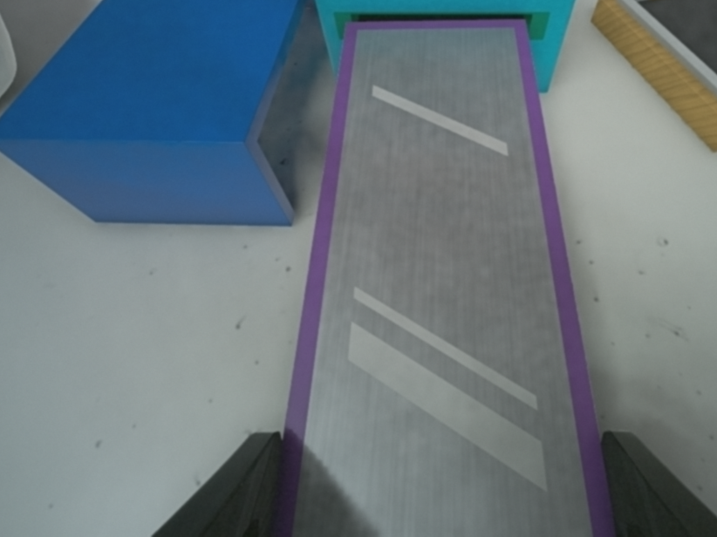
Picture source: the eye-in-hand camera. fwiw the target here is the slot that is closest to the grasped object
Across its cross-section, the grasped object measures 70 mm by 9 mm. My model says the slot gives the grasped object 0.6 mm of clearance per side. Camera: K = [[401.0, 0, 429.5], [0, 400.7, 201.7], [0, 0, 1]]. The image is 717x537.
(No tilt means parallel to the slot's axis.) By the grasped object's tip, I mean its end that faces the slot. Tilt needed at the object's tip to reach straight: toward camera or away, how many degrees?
Away, 5°
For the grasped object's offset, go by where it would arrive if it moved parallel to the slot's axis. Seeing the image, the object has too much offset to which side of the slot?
The left
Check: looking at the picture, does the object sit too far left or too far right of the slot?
Too far left
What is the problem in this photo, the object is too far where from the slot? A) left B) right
A
